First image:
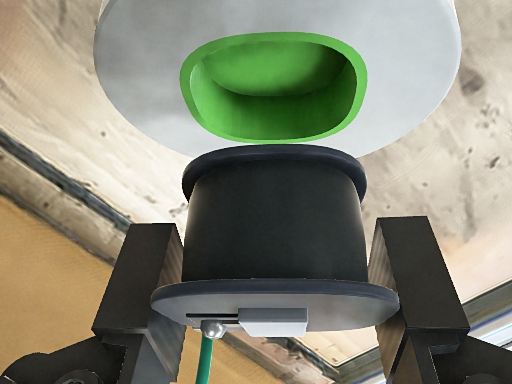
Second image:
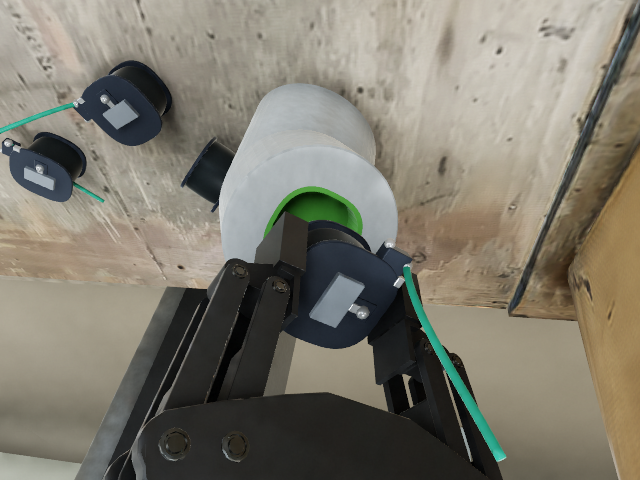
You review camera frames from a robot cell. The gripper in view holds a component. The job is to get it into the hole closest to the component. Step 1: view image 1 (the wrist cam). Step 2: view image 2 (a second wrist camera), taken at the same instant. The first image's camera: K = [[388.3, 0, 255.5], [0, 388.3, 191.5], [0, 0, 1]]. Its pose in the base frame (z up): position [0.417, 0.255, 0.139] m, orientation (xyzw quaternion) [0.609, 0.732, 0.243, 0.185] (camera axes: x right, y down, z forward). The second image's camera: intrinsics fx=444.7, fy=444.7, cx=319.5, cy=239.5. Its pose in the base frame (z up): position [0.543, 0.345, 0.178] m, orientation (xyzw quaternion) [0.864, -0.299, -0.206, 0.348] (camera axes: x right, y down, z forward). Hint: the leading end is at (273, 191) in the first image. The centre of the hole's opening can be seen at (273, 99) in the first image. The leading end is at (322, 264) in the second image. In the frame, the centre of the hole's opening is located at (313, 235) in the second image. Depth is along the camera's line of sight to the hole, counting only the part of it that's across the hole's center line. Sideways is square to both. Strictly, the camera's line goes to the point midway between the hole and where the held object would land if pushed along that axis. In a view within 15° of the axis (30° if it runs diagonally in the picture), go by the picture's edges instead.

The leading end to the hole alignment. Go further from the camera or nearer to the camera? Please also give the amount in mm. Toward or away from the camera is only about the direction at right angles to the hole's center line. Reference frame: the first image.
further, 2.4 mm

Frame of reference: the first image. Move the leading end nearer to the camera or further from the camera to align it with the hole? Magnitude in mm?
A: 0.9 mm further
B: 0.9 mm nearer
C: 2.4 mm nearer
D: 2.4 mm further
D

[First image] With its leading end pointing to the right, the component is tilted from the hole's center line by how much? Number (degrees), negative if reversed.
-1

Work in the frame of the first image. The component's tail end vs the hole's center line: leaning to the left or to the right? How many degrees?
right, 1°

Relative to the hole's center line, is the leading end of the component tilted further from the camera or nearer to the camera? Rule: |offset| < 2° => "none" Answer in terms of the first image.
further

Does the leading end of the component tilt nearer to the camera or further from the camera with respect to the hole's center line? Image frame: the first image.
further
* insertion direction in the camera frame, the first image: [0.02, -0.93, 0.38]
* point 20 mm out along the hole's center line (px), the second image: (326, 257)
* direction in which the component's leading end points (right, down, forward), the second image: [-0.18, -0.44, 0.88]
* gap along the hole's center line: 21.2 mm
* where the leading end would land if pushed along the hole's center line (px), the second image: (309, 240)
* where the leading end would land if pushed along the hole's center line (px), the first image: (274, 92)
